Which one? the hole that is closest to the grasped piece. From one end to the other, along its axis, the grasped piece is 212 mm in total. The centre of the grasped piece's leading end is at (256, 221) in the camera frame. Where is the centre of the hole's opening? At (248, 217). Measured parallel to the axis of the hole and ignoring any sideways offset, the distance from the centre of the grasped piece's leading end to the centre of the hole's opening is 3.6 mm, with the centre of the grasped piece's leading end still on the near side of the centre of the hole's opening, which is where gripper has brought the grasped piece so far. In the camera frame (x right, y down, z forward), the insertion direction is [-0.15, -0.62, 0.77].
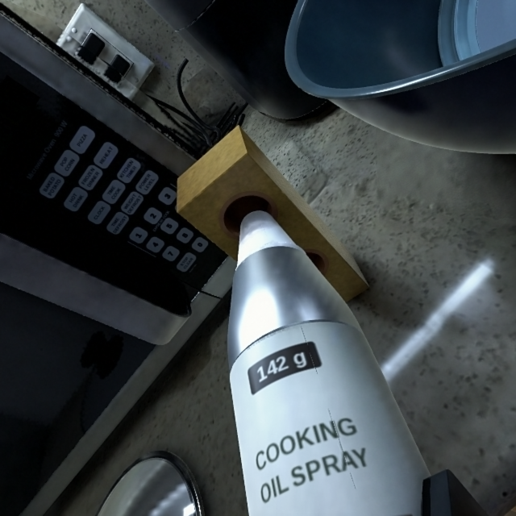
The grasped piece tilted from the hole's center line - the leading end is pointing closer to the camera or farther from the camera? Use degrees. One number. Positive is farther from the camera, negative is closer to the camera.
-4

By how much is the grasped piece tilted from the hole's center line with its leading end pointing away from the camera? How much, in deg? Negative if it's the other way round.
-4

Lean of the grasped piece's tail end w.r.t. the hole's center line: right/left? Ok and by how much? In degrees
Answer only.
right, 1°

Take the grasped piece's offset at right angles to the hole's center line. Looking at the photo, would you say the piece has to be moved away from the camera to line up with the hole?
No

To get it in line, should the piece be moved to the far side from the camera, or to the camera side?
To the camera side, 1.8 mm.

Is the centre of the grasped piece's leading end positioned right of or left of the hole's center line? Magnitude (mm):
right, 3.6 mm

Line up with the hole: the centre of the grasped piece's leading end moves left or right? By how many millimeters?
left, 3.6 mm

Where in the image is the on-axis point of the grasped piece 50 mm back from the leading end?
(276, 287)

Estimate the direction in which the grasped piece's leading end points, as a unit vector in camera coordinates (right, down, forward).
[-0.18, -0.66, 0.73]

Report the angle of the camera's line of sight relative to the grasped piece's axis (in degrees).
38°

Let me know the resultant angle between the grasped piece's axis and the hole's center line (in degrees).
4°
